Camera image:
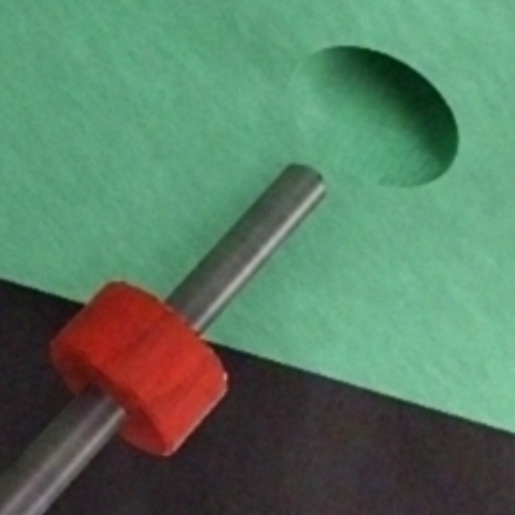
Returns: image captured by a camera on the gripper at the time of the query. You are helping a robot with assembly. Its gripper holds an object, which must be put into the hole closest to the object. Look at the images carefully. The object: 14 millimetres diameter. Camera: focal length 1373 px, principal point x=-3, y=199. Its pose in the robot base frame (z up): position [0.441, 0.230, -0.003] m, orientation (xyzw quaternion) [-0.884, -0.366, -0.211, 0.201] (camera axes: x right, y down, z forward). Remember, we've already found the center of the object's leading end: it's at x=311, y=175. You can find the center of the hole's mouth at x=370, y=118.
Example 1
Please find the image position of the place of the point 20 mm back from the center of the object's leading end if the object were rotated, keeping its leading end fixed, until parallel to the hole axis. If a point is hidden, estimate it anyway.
x=207, y=326
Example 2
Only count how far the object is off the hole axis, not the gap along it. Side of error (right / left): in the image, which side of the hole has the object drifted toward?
Left
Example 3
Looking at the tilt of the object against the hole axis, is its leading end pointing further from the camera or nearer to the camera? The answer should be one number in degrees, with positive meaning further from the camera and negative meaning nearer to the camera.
-13
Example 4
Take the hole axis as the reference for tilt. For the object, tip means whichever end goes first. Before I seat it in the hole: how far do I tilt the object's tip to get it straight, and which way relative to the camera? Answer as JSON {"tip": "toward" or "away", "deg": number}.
{"tip": "away", "deg": 13}
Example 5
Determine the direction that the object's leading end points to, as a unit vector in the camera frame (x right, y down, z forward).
[0.68, -0.68, 0.29]
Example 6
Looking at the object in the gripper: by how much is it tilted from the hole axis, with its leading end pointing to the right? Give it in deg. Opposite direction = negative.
+7
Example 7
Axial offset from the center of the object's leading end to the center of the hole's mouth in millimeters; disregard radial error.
7.6 mm
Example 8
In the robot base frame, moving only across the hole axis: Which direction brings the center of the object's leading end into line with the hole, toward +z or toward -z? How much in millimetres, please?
2.7 mm +z
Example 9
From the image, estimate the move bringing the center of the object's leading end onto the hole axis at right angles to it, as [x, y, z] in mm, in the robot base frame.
[0.3, 0.0, 2.7]
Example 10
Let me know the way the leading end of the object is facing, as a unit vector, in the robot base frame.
[0.00, 0.97, 0.24]
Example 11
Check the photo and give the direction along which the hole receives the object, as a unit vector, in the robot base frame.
[0.00, 1.00, 0.00]
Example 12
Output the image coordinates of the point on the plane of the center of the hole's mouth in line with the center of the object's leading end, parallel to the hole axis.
x=347, y=123
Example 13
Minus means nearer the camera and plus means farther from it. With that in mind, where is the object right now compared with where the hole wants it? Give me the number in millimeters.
+2.3 mm
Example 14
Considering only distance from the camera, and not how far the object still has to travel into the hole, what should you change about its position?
Move it closer to the camera
